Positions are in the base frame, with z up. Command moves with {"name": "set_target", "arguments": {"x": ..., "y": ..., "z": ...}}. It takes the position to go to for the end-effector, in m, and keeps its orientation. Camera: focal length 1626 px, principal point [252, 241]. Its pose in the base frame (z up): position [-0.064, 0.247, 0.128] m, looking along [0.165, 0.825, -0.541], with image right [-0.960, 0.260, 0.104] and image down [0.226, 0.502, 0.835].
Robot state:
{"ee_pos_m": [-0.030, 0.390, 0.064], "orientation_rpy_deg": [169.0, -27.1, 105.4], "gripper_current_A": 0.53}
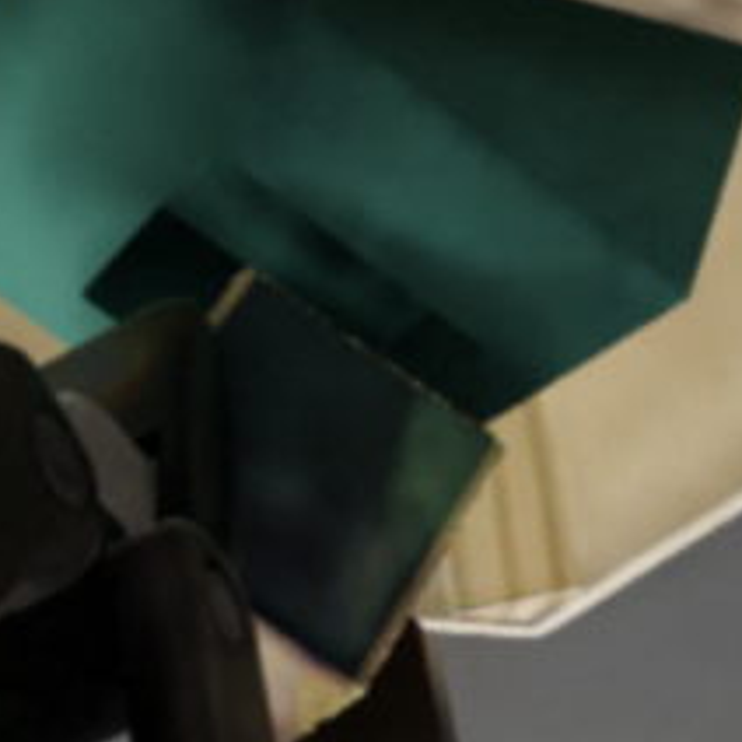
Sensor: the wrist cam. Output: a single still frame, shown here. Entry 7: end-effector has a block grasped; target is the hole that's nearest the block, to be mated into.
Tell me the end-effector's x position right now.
-0.030 m
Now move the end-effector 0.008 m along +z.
{"name": "set_target", "arguments": {"x": -0.030, "y": 0.390, "z": 0.072}}
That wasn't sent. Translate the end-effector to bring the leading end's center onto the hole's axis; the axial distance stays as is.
{"name": "set_target", "arguments": {"x": -0.024, "y": 0.385, "z": 0.059}}
